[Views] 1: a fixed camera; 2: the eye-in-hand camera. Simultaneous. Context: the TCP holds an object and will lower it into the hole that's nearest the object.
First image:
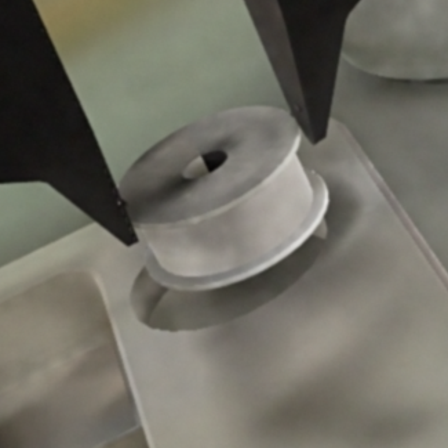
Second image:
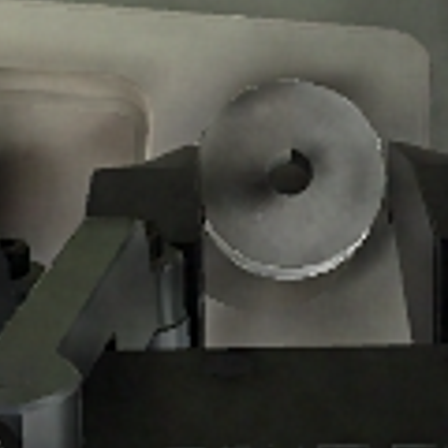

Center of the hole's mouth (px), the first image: [226, 263]
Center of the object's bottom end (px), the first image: [237, 229]
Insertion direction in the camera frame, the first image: [0.39, 0.78, 0.48]
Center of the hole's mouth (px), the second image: [262, 212]
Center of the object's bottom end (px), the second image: [286, 186]
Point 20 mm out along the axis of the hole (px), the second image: [267, 186]
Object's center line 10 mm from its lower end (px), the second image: [289, 173]
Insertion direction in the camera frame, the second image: [-0.01, 0.30, 0.95]
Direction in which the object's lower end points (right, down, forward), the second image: [0.00, 0.30, 0.95]
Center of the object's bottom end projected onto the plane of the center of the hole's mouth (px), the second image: [285, 189]
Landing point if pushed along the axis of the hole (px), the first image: [242, 240]

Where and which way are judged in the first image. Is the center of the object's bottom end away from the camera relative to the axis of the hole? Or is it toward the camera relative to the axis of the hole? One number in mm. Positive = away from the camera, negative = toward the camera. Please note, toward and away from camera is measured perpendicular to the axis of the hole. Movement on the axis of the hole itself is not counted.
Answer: 3.6

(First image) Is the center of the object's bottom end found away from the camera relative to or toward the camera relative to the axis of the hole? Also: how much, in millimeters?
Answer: Away, 3.6 mm

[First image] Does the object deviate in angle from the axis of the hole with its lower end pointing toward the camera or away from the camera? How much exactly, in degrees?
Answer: 0°

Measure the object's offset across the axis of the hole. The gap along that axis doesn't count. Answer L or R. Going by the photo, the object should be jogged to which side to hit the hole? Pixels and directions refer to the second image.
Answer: L

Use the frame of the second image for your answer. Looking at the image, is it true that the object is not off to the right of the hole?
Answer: No
